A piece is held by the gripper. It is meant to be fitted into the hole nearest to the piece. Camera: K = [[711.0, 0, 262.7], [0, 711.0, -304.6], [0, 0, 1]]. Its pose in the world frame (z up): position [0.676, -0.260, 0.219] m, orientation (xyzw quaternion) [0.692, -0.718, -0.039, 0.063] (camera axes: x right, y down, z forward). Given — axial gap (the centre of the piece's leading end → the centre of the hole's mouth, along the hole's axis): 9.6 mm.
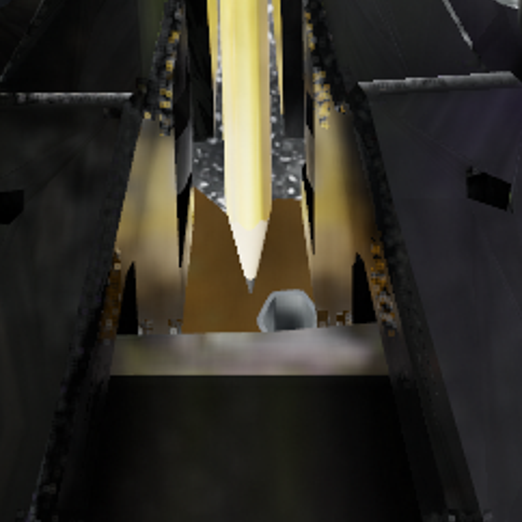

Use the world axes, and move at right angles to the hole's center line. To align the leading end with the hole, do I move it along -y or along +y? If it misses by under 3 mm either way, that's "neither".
-y
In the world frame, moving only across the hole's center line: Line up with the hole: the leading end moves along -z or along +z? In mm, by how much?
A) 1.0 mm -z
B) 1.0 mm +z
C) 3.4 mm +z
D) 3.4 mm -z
D
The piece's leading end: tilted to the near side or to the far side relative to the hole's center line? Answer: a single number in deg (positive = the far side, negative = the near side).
0
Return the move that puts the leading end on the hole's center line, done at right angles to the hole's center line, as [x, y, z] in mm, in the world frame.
[0.0, -6.3, -3.4]
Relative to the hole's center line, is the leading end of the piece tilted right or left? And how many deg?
1° left
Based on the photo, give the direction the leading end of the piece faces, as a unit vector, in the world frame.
[-1.00, 0.02, -0.01]
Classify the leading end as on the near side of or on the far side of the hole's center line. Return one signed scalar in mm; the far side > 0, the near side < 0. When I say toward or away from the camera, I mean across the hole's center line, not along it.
-3.4
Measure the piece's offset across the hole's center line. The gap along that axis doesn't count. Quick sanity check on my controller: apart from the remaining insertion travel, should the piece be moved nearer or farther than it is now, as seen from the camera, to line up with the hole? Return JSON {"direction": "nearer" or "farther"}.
{"direction": "farther"}
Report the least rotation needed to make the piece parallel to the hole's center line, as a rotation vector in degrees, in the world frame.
[0, 0, 1]
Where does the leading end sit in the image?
(251, 291)
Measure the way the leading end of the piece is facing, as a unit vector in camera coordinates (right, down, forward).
[0.02, 0.99, 0.15]
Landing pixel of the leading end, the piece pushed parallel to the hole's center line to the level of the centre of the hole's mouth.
(253, 341)
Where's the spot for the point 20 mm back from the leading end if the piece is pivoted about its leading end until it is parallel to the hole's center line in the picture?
(246, 184)
